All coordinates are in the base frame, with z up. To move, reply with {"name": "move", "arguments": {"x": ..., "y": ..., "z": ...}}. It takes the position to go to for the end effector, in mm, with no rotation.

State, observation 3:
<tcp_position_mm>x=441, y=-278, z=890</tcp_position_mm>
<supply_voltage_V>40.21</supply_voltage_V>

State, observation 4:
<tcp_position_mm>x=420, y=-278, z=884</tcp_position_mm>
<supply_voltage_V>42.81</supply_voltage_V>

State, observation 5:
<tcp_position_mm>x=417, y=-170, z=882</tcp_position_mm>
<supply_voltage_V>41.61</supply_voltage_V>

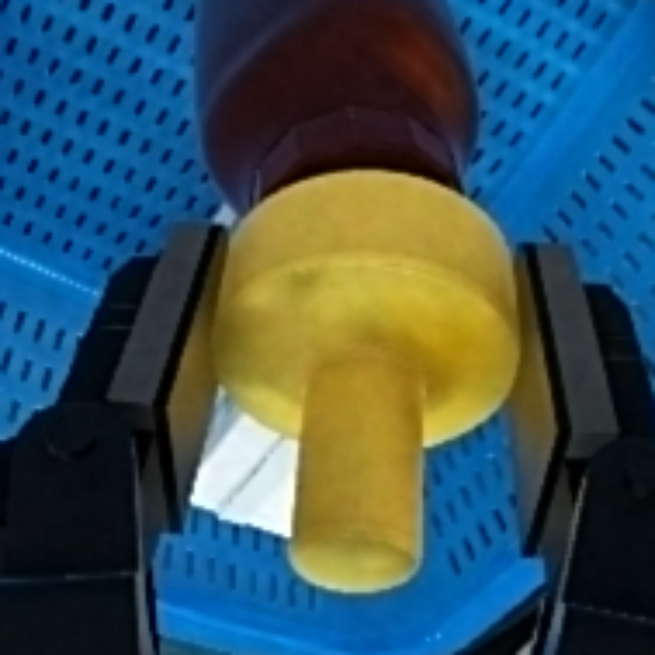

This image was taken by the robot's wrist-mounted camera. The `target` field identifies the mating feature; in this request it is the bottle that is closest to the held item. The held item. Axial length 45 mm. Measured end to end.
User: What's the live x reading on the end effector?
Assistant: 417
